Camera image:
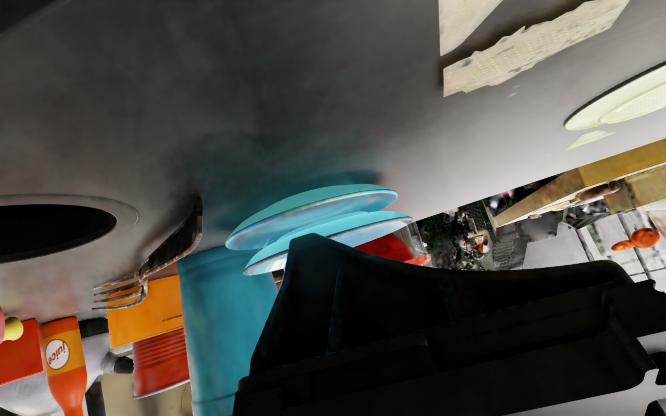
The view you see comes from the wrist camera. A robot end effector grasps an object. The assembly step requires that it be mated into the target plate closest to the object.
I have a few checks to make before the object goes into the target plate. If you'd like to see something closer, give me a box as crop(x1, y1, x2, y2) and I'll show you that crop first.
crop(140, 30, 500, 390)
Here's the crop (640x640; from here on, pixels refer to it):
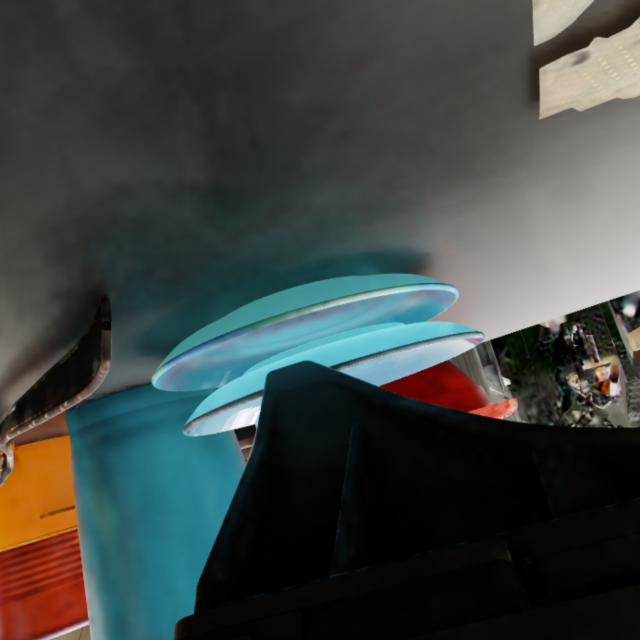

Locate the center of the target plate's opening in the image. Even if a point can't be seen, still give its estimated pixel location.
[309, 343]

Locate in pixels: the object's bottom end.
[324, 351]

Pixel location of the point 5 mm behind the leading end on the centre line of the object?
[329, 365]

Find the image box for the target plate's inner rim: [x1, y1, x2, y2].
[159, 290, 450, 389]

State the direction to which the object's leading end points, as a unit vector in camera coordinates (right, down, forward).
[-0.30, -0.94, 0.18]

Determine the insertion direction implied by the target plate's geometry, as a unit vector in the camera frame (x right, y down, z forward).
[-0.29, -0.94, 0.18]

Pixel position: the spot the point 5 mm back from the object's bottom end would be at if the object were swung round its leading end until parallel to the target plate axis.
[329, 365]

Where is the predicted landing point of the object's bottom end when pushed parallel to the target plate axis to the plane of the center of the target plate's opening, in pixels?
[322, 342]

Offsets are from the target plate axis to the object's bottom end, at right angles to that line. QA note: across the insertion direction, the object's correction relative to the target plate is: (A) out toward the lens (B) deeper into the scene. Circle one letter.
A

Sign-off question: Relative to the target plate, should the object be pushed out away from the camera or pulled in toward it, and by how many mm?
In toward the camera, 5 mm

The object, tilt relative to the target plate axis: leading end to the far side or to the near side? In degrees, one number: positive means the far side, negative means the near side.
0

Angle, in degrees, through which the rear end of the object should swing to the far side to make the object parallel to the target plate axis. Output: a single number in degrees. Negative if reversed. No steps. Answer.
0

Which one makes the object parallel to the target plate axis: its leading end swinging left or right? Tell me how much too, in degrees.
1 degree right
